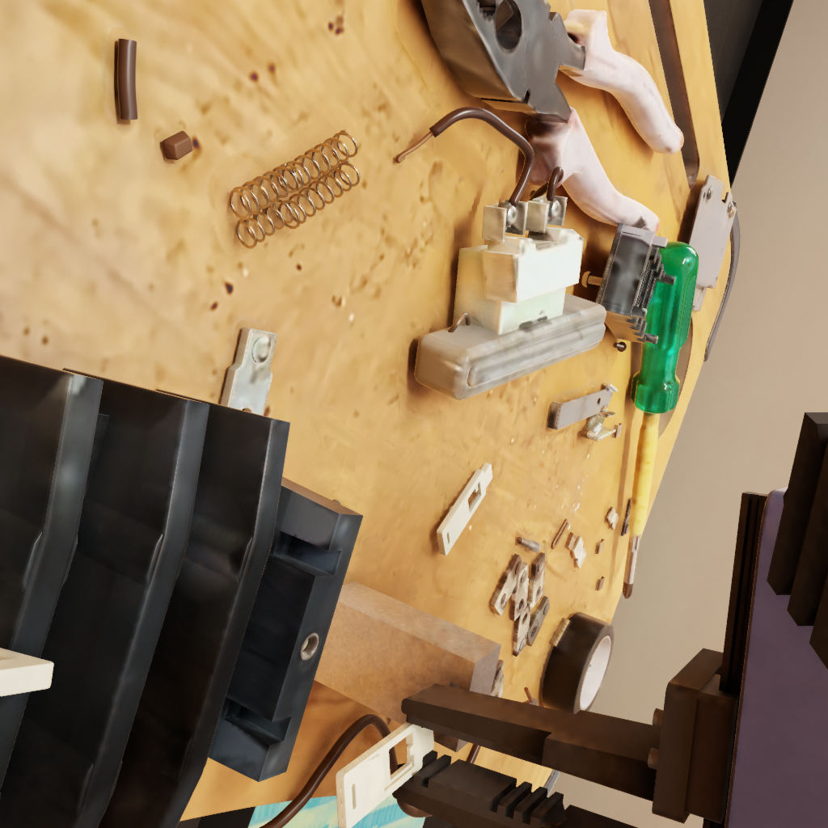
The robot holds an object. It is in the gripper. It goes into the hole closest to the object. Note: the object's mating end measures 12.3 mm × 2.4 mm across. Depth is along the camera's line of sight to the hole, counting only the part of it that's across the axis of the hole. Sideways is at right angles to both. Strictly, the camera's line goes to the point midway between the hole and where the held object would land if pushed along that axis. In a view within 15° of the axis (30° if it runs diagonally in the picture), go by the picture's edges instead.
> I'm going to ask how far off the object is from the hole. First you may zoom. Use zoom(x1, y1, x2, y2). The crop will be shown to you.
zoom(290, 630, 480, 820)
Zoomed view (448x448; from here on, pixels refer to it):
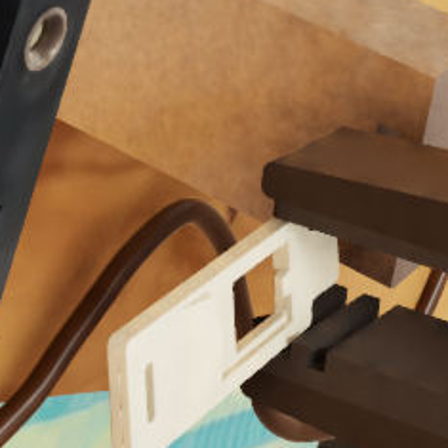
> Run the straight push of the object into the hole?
No. Turn the object 16° clockwise, as seen from its back end. Shift the object 2 mm up in the image and 2 mm toward the camera. Then slide it straight in.
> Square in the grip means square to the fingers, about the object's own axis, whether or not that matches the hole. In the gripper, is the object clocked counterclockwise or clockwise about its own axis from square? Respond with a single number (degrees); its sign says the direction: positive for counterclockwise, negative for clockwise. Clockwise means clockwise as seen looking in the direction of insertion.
7
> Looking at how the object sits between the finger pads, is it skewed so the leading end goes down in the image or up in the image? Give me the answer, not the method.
up
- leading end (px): [328, 243]
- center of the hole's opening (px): [378, 181]
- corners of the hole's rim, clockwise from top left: [377, 122], [401, 133], [378, 239], [355, 227]
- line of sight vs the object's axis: 37°
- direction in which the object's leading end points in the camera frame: [0.50, -0.06, 0.86]
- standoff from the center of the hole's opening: 11 mm
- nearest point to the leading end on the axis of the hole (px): [328, 218]
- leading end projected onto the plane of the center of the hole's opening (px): [378, 204]
